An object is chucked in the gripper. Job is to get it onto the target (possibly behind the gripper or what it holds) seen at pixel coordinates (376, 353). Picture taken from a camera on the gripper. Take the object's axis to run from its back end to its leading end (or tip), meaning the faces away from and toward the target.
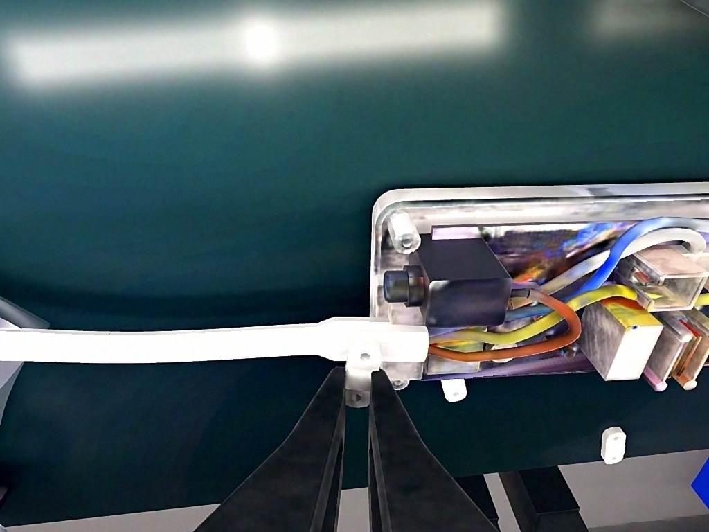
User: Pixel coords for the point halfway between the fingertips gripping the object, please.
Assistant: (358, 386)
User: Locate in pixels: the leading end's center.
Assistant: (361, 369)
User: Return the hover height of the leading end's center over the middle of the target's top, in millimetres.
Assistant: 7.2 mm
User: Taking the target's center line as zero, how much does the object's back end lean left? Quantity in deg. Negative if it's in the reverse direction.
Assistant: 6
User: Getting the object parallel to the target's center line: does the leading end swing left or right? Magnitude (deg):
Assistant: Left, 6 degrees
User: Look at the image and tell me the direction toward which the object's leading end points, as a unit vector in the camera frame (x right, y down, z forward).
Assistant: [0.04, -0.52, 0.85]
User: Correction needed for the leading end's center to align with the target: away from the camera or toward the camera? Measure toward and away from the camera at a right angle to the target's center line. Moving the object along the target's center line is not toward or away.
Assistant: Away
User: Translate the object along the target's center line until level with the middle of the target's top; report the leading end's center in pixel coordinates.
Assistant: (358, 349)
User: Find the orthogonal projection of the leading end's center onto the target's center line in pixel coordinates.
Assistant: (380, 373)
